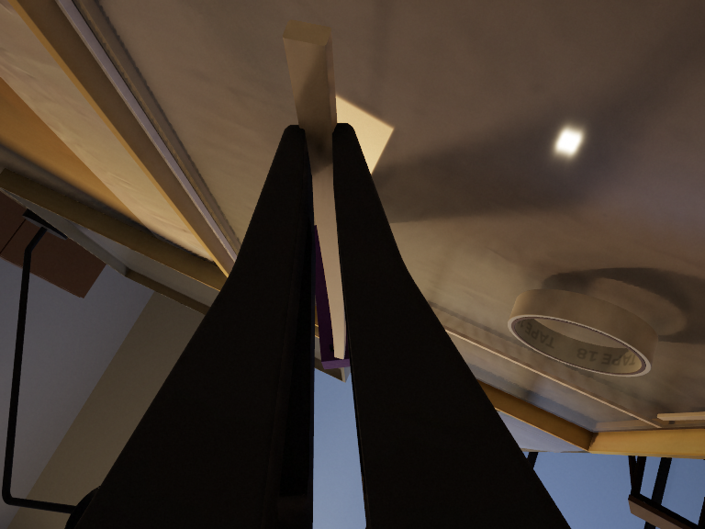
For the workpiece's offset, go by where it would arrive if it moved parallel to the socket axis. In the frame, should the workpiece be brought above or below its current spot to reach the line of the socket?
Above
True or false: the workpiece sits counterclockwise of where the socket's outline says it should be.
False.
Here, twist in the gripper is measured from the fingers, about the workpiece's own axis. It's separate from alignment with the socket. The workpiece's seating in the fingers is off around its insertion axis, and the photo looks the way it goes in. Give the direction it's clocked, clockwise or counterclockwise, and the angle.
clockwise, 17°
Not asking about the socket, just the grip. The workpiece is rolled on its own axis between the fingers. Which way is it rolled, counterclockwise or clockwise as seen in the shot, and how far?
Clockwise, 17°
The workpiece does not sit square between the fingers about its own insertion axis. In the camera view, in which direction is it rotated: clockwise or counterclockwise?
Clockwise
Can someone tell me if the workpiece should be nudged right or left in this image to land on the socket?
It should be nudged left.
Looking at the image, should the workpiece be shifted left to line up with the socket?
Yes
